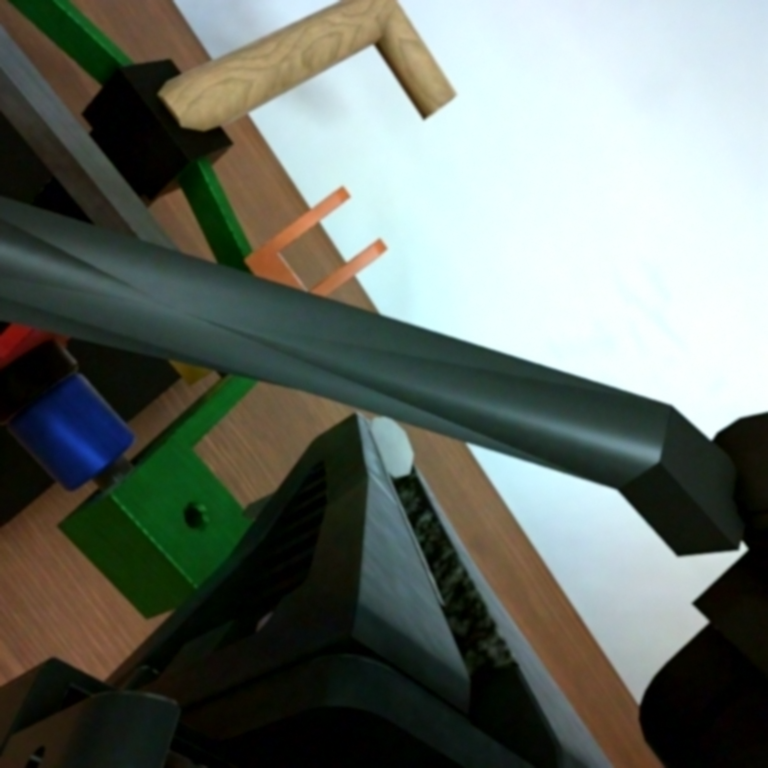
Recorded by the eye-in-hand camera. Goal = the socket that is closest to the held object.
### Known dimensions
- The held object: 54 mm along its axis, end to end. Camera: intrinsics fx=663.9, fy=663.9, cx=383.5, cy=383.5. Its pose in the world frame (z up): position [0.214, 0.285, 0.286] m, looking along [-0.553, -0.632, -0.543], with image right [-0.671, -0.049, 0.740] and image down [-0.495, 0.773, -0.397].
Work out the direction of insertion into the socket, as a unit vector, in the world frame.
[0.00, 0.00, -1.00]

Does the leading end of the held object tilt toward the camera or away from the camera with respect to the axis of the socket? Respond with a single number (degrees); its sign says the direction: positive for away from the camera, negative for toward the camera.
1

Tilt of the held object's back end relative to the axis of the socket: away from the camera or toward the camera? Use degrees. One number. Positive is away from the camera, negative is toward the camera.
-1

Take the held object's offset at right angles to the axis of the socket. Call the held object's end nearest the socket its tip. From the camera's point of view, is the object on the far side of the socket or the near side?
The far side

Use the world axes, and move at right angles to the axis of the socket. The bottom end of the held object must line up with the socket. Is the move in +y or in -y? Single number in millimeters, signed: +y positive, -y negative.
2

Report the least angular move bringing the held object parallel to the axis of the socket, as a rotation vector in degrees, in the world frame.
[1, -1, 0]

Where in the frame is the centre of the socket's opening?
(196, 516)

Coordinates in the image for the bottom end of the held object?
(243, 515)

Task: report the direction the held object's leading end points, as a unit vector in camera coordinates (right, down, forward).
[-0.73, 0.40, 0.56]

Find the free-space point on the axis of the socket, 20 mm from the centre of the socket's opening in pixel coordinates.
(243, 493)

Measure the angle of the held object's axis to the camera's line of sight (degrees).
41°

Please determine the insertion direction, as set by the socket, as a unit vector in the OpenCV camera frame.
[-0.74, 0.40, 0.54]

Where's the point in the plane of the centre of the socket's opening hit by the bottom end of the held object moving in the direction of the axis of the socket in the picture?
(225, 524)
